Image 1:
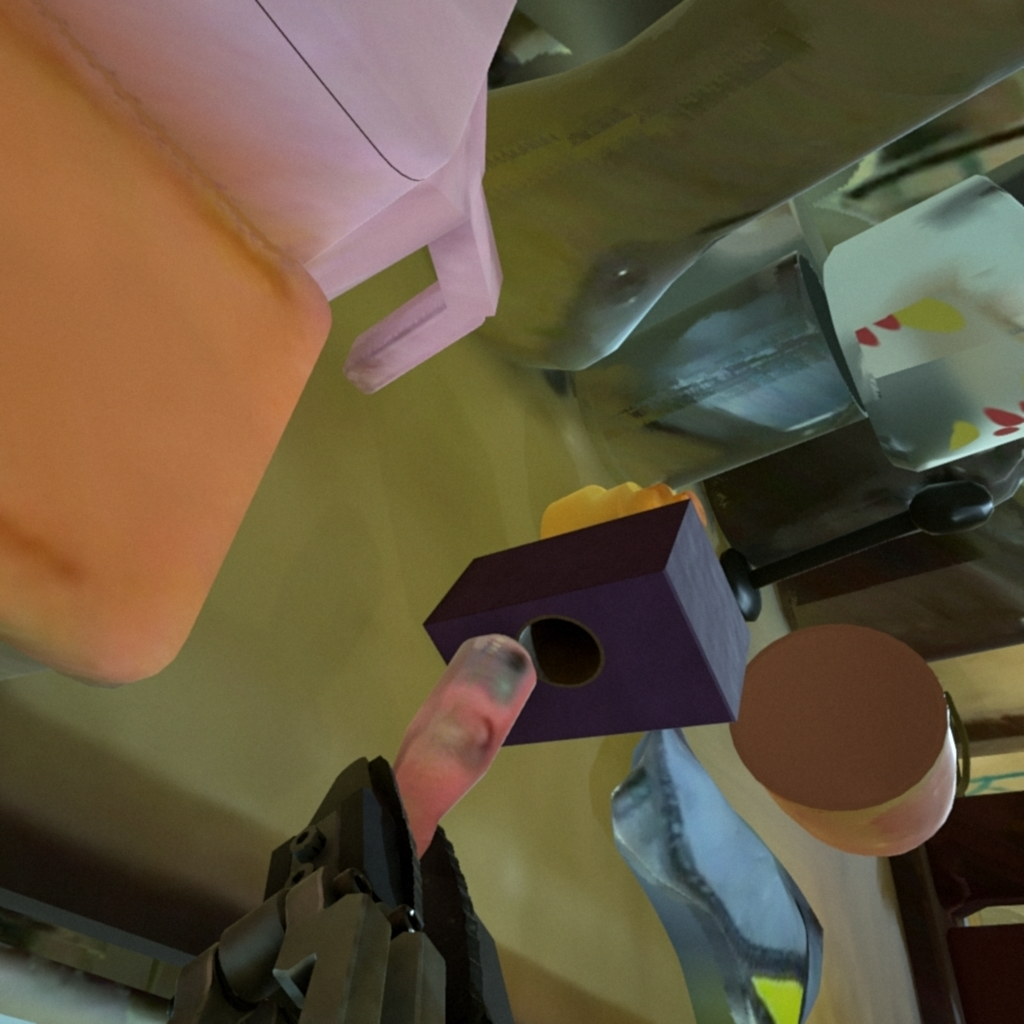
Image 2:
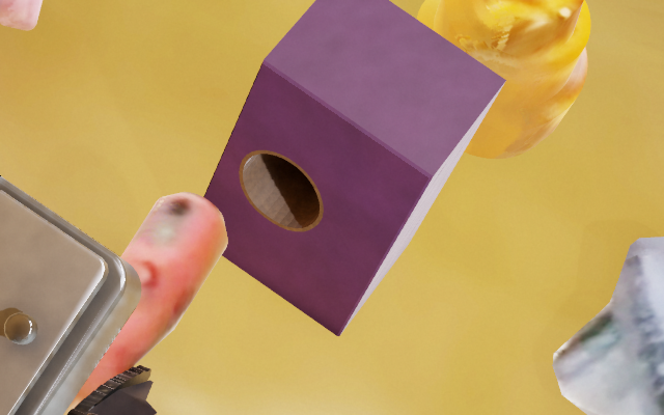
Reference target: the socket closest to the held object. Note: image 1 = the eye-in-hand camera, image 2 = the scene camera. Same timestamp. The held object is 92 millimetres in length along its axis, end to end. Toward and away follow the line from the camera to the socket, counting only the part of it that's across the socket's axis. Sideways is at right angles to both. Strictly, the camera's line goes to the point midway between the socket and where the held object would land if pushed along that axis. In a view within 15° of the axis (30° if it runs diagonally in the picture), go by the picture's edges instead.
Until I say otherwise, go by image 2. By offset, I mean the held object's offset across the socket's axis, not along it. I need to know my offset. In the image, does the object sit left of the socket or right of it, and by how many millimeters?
Left of it, 13.0 mm
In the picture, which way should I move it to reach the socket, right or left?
right
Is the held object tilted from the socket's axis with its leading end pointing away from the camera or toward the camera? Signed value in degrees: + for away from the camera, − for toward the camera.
-7
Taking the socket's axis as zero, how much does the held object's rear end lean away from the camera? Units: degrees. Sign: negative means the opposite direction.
7
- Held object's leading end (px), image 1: (505, 653)
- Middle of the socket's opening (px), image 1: (559, 652)
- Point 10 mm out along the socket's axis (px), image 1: (548, 674)
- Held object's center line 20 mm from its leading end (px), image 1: (470, 709)
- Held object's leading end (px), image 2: (200, 211)
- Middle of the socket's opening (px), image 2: (281, 191)
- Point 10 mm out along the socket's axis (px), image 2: (261, 215)
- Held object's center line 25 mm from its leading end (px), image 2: (152, 283)
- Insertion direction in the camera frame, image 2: [0.50, -0.63, 0.59]
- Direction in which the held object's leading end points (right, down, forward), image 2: [0.46, -0.74, 0.49]
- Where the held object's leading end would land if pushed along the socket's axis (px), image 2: (234, 170)
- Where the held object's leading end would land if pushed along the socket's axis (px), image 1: (527, 617)
